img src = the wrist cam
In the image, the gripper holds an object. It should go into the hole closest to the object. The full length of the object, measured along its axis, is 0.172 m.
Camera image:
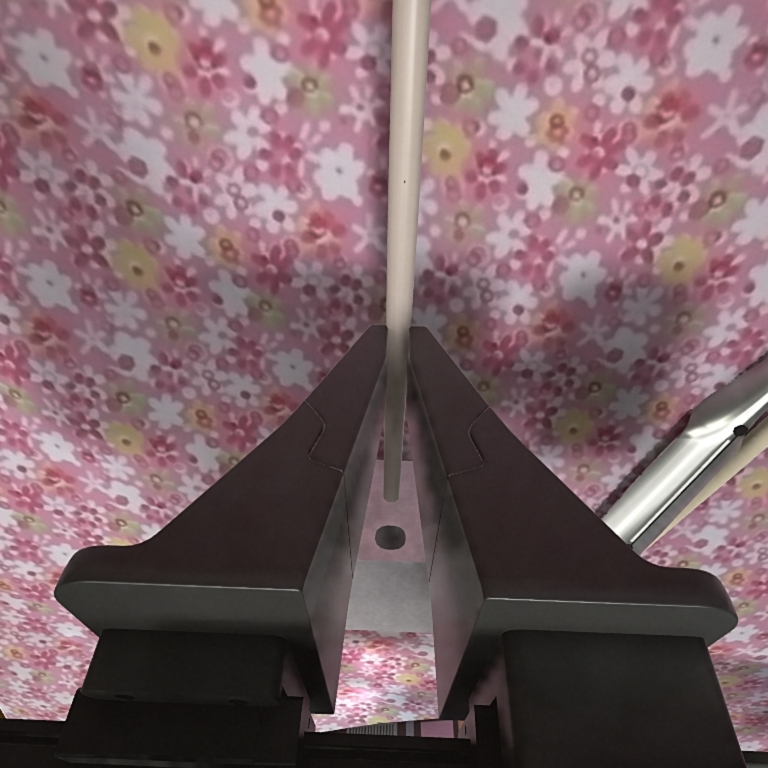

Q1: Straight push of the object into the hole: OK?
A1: No. Move the object 2.2 mm further from the camera. Then slide it straight in.

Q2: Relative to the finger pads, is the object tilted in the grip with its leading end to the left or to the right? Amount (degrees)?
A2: 0°

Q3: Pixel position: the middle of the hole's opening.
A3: [390, 537]

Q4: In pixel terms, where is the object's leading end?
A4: [391, 497]

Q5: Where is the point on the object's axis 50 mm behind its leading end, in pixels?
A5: [397, 339]

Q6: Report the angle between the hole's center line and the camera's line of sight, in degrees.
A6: 40°

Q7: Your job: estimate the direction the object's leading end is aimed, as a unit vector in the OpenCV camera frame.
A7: [-0.02, 0.82, 0.57]

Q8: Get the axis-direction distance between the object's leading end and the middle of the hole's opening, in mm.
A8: 19.0 mm

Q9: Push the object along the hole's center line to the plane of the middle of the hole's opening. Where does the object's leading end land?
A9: [389, 543]

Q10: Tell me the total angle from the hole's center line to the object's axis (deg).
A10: 0°
